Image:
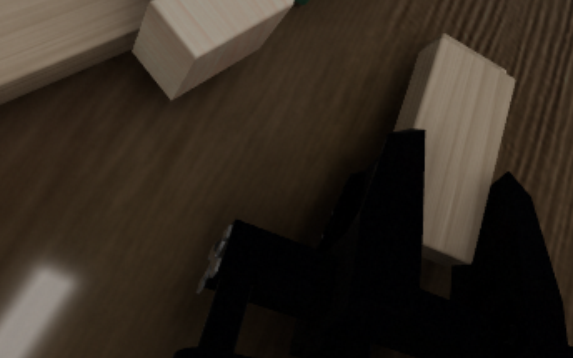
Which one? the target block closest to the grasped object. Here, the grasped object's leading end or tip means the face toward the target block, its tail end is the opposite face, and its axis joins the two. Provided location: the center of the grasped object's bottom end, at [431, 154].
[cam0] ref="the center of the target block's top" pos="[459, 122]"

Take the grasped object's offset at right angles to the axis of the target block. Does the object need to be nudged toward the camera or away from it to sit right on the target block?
Away from it

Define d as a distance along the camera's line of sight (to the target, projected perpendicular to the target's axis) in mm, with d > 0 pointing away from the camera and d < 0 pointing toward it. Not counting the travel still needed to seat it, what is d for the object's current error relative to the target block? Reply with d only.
-18.6

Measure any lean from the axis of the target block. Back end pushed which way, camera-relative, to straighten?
Away from the camera.

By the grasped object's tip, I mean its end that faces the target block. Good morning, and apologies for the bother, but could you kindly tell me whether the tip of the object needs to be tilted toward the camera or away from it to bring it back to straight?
Toward

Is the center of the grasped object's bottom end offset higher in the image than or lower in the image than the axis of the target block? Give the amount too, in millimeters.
lower, 4.9 mm

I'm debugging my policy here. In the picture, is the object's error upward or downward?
Downward
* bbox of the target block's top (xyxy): [397, 29, 509, 224]
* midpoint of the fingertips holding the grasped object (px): [441, 174]
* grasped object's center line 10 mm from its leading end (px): [449, 148]
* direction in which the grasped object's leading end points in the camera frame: [-0.51, 0.25, 0.82]
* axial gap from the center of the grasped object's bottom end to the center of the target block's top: 4.6 mm
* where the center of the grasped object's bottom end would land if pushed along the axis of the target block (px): [423, 158]
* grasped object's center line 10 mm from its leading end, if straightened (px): [450, 145]
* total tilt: 4°
